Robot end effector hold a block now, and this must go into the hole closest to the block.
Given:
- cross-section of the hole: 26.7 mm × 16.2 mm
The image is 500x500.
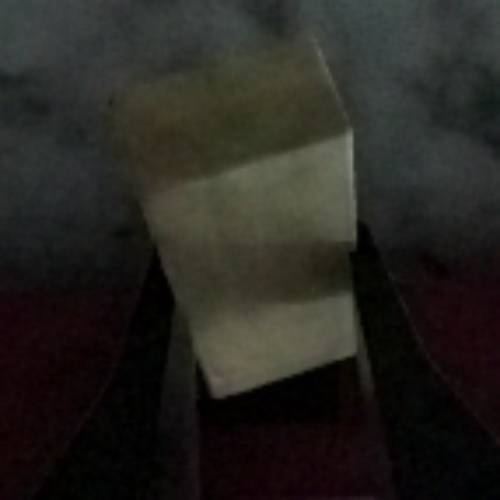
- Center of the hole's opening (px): (272, 378)
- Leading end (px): (274, 339)
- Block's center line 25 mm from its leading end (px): (262, 282)
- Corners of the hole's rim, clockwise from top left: (192, 337), (347, 331), (354, 419), (193, 425)
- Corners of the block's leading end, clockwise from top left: (188, 324), (332, 278), (361, 354), (213, 402)
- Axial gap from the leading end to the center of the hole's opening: 13.7 mm
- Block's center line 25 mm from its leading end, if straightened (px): (279, 278)
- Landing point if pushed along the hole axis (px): (271, 368)
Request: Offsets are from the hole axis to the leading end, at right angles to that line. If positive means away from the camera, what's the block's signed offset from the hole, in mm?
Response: +1.9 mm
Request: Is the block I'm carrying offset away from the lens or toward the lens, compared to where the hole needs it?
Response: It's offset away from the lens.
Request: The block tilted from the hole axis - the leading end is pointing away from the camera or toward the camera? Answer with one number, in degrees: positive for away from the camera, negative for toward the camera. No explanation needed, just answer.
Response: 1.8
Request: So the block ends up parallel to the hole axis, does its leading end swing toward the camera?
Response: Yes
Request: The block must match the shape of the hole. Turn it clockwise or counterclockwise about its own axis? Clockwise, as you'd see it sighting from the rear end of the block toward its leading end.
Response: Clockwise
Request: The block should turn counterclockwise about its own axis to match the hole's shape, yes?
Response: No
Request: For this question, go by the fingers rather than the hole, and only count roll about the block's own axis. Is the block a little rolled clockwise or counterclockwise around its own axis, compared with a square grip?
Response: Counterclockwise
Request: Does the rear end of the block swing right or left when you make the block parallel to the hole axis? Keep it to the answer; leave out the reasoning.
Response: Right
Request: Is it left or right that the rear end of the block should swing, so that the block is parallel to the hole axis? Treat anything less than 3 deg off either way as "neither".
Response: Right
